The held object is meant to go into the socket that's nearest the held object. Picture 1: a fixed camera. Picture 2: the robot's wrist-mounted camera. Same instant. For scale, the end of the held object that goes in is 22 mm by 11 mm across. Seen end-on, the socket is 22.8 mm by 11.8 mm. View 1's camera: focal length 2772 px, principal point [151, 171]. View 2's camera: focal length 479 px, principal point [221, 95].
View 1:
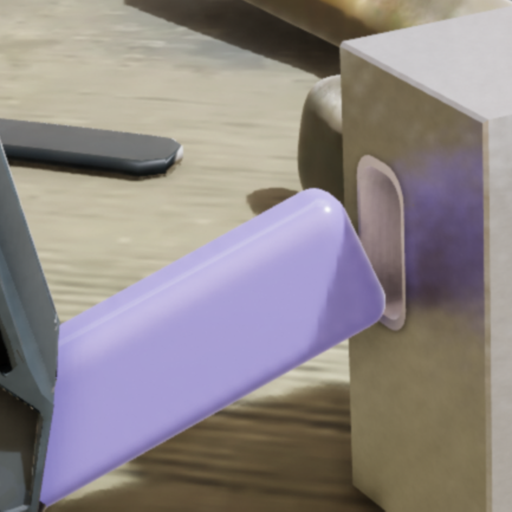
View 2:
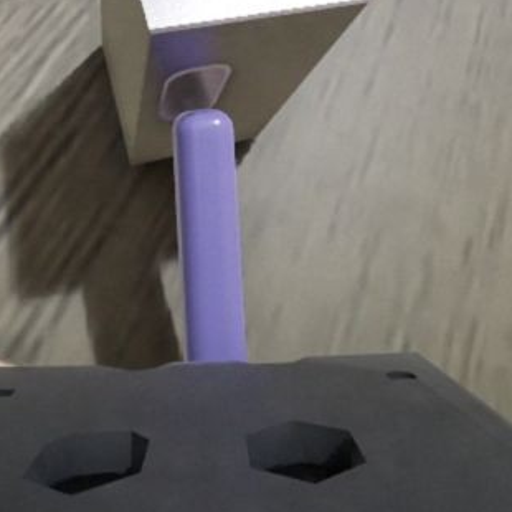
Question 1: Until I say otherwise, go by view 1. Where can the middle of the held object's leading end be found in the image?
[359, 245]
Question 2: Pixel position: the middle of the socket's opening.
[381, 243]
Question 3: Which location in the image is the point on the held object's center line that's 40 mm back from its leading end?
[120, 378]
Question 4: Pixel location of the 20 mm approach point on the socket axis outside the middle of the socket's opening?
[260, 272]
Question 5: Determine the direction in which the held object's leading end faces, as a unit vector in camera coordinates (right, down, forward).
[0.87, -0.48, 0.11]
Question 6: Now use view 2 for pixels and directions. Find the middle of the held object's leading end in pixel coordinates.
[199, 110]
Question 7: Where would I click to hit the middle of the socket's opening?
[191, 95]
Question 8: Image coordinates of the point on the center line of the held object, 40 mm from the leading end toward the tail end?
[210, 307]
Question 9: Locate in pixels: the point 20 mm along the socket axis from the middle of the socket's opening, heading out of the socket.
[218, 186]
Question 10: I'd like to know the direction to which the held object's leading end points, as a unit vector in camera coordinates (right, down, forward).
[-0.05, -1.00, 0.04]
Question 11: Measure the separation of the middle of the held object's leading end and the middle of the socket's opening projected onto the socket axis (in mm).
3.9 mm
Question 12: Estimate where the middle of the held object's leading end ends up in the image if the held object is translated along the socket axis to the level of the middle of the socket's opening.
[194, 93]
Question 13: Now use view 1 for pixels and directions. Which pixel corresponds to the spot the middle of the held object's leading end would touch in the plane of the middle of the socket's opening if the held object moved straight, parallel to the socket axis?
[382, 239]
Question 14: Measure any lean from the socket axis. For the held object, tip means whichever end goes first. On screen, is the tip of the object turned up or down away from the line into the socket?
up
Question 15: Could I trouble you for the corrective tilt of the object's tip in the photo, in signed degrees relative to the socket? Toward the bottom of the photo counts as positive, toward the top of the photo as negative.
+15°
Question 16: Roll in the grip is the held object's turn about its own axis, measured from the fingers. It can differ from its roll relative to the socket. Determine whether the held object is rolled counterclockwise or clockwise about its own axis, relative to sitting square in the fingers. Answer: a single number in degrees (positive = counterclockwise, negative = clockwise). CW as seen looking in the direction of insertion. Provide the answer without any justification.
-7
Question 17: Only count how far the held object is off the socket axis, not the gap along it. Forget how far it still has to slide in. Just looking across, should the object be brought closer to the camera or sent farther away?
farther away
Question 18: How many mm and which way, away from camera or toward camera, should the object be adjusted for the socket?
0.8 mm away from the camera.
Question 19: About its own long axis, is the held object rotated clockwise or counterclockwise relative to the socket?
counterclockwise
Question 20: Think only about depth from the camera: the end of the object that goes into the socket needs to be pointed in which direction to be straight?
Away from the camera
